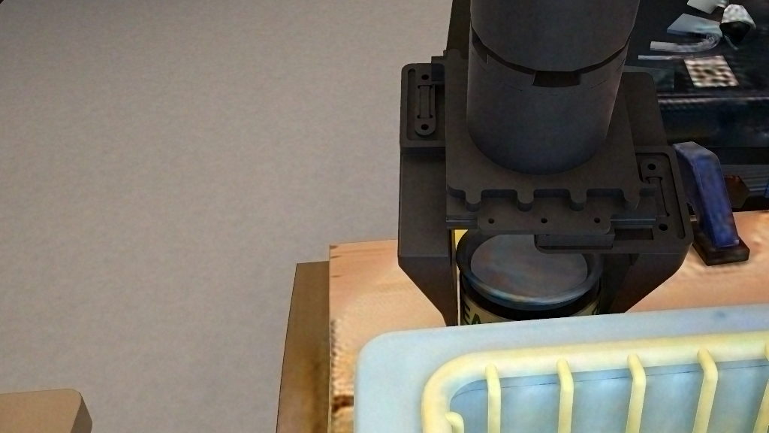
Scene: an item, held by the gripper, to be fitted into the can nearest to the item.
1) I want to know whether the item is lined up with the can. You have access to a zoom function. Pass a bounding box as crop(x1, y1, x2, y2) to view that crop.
crop(360, 100, 630, 370)
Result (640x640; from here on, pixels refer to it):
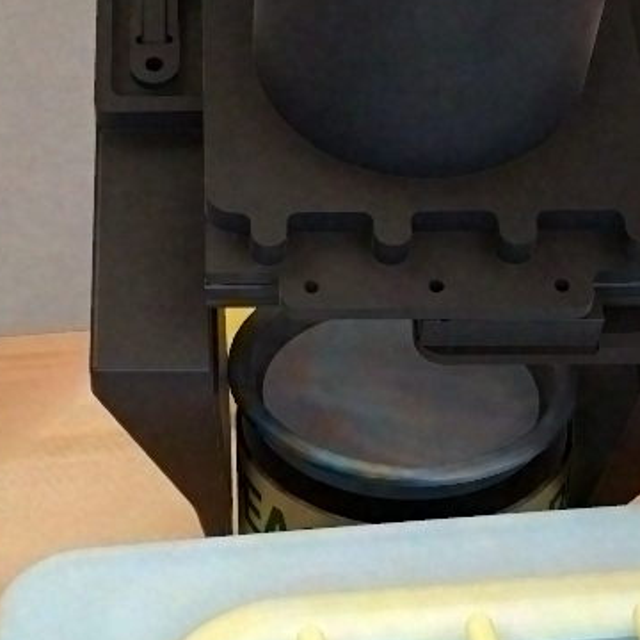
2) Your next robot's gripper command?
Move the item 4.2 mm to the near side. Then push it straight in.
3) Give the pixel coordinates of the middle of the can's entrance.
x=402, y=416
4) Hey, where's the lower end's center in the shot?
x=399, y=399
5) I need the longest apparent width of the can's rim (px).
323
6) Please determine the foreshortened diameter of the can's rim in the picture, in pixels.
204
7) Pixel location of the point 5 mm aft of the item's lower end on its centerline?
x=400, y=379
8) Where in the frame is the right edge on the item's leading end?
x=553, y=409
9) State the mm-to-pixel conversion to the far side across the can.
3.3
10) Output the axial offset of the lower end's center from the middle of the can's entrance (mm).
0.7
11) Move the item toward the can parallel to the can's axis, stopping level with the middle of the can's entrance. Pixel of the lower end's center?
x=399, y=402
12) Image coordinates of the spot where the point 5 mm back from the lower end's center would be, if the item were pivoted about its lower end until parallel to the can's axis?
x=400, y=379
